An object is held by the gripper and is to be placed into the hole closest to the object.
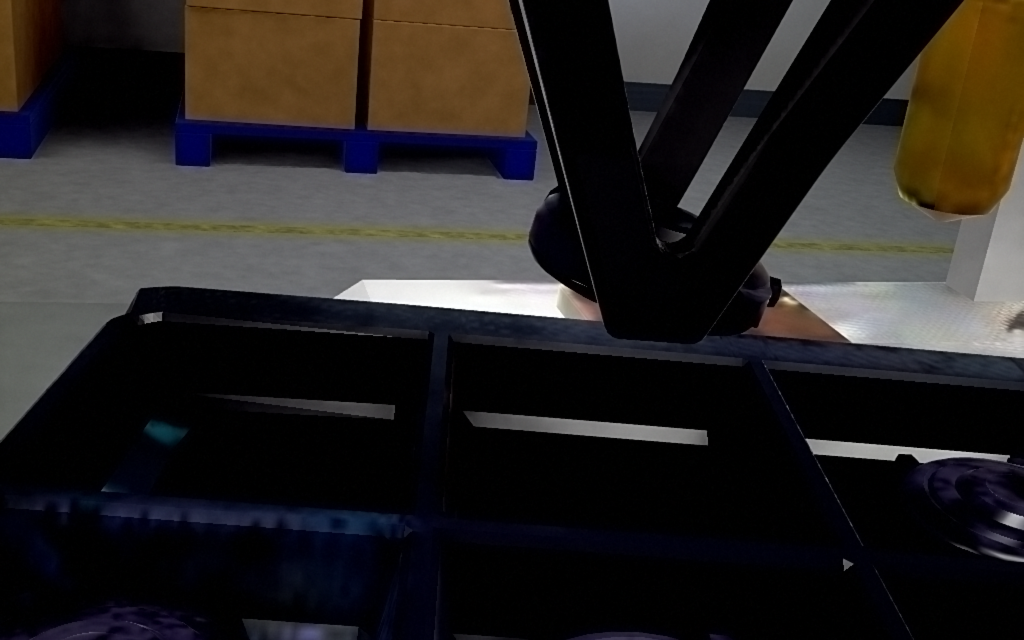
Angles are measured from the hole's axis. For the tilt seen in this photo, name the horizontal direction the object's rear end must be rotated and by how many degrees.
Left, 11°

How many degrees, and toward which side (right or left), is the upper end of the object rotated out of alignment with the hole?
11° to the right

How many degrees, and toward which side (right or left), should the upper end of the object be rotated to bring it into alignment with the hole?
11° to the left

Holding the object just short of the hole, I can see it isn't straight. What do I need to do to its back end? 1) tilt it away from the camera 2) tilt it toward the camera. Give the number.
2

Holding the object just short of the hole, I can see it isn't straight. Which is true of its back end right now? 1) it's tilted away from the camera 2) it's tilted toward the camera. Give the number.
1

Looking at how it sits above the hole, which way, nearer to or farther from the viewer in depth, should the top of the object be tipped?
Toward the viewer
